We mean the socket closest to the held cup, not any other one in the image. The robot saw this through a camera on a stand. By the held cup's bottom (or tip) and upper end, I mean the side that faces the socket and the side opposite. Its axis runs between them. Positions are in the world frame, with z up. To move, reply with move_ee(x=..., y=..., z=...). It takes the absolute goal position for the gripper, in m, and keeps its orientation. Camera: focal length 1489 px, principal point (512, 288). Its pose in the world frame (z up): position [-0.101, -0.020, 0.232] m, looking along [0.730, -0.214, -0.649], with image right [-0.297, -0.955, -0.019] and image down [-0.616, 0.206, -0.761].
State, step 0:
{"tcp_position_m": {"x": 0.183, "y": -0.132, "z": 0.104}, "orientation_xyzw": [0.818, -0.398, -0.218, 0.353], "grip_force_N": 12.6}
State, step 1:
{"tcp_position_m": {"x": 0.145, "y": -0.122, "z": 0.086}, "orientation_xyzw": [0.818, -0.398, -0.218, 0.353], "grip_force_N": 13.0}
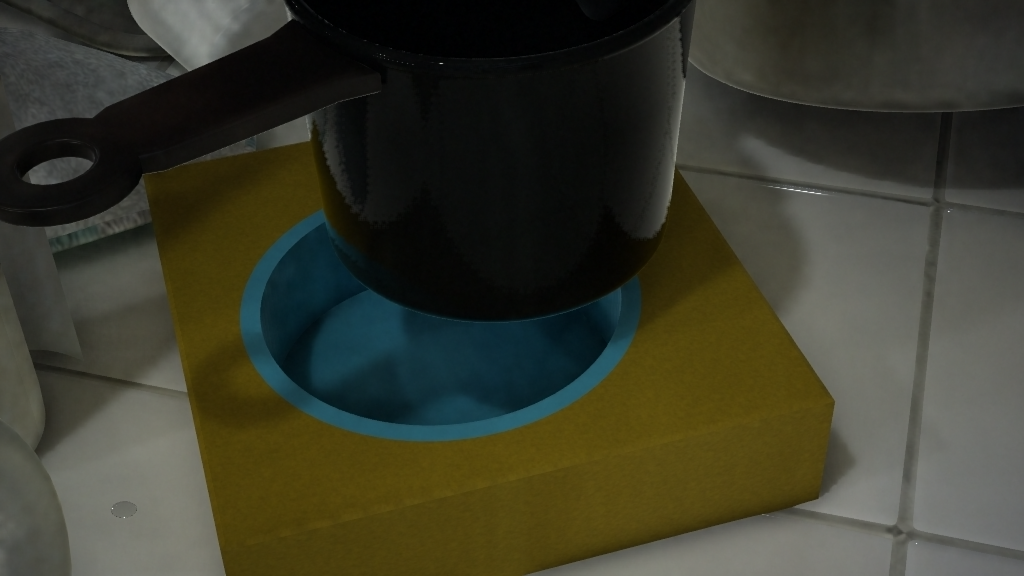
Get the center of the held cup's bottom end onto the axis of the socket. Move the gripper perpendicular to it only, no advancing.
move_ee(x=0.140, y=-0.108, z=0.086)

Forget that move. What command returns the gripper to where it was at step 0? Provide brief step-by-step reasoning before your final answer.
Now at {"x": 0.145, "y": -0.122, "z": 0.086}
Move by {"x": 0.038, "y": -0.010, "z": 0.018}
x: 0.145 + 0.038 = 0.183
y: -0.122 - 0.010 = -0.132
z: 0.086 + 0.018 = 0.104
Answer: move_ee(x=0.183, y=-0.132, z=0.104)
